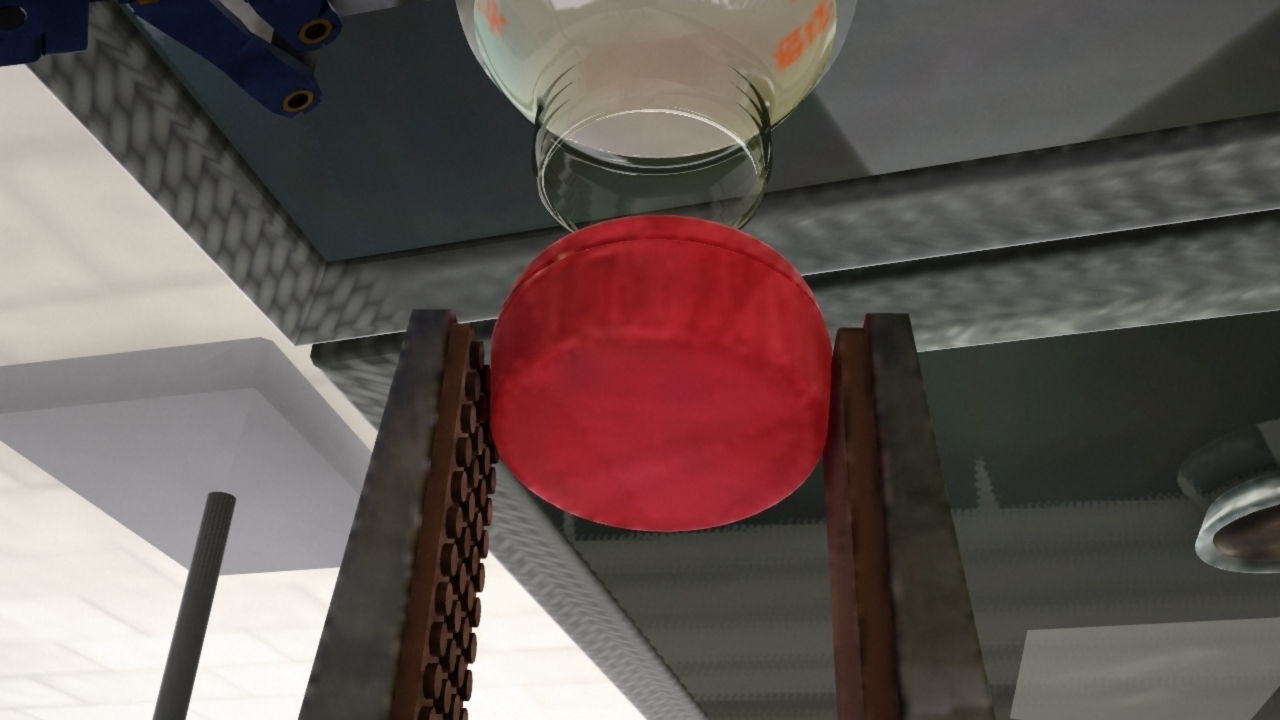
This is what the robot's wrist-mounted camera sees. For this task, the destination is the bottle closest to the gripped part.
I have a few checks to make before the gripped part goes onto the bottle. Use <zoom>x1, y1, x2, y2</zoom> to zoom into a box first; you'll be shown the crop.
<zoom>400, 0, 1070, 670</zoom>
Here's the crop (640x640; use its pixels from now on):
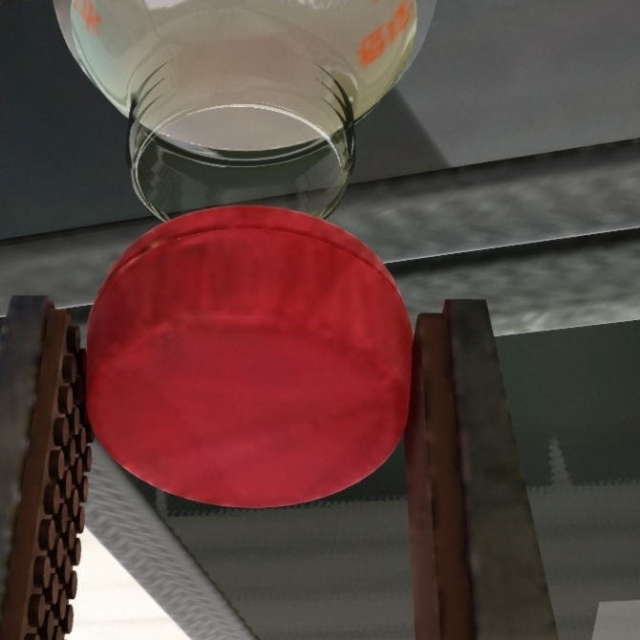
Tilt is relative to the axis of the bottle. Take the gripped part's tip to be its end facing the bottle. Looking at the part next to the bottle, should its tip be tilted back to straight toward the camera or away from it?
Its tip should be tilted back toward the camera.
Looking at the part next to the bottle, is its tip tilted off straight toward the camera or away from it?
Its tip is tilted off away from the camera.
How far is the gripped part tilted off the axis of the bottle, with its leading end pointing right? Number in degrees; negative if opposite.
1
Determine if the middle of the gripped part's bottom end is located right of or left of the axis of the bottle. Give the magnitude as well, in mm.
2 mm right
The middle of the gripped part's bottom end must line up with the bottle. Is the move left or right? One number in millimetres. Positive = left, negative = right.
2
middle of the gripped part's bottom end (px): [250, 311]
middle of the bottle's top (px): [240, 179]
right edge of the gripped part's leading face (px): [399, 315]
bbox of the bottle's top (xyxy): [131, 101, 348, 244]
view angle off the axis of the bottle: 49 degrees
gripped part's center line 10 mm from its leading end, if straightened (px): [249, 380]
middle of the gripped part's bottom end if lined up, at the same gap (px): [237, 310]
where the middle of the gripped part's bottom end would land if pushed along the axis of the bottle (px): [252, 180]
